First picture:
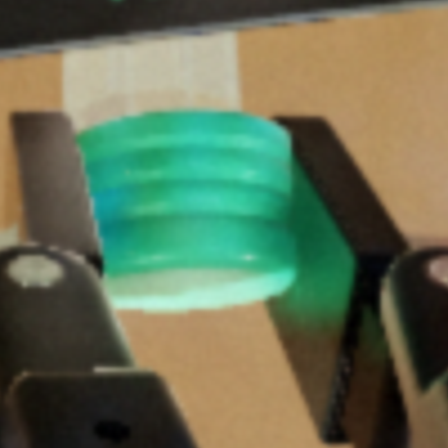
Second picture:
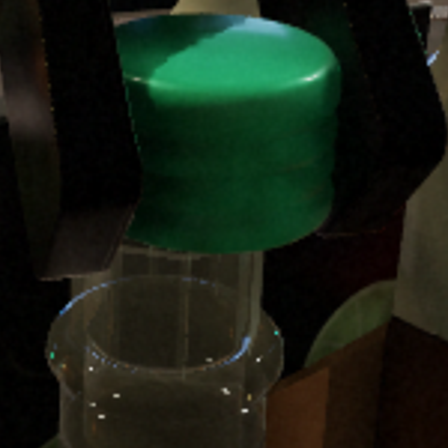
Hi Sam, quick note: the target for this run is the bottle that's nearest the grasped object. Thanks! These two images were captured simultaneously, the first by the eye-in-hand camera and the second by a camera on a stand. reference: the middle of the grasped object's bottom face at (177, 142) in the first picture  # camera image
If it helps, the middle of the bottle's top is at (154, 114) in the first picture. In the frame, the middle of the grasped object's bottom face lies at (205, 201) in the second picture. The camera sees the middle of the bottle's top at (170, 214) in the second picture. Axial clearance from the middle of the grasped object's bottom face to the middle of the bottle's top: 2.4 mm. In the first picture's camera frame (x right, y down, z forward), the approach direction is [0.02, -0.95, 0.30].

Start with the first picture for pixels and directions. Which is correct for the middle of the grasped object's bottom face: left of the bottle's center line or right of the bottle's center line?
Right
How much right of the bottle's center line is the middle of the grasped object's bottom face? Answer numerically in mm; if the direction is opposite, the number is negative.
2.5
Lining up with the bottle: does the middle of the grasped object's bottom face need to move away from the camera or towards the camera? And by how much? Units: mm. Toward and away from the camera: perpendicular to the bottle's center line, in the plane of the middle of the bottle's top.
3.0 mm towards
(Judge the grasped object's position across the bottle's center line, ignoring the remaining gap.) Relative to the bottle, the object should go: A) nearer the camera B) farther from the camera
A
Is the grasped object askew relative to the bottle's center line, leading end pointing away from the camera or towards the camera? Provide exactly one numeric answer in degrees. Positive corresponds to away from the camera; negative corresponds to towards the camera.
0
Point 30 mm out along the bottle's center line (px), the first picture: (161, 384)
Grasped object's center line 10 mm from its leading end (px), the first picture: (181, 229)
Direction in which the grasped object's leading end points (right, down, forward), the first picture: [0.02, -0.95, 0.31]
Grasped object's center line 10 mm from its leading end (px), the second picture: (210, 110)
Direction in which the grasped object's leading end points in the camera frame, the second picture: [-0.03, 0.95, 0.30]
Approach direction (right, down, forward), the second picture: [-0.03, 0.95, 0.31]
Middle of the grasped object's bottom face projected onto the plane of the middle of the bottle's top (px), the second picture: (204, 222)
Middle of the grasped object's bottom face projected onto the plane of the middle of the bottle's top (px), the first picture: (176, 122)
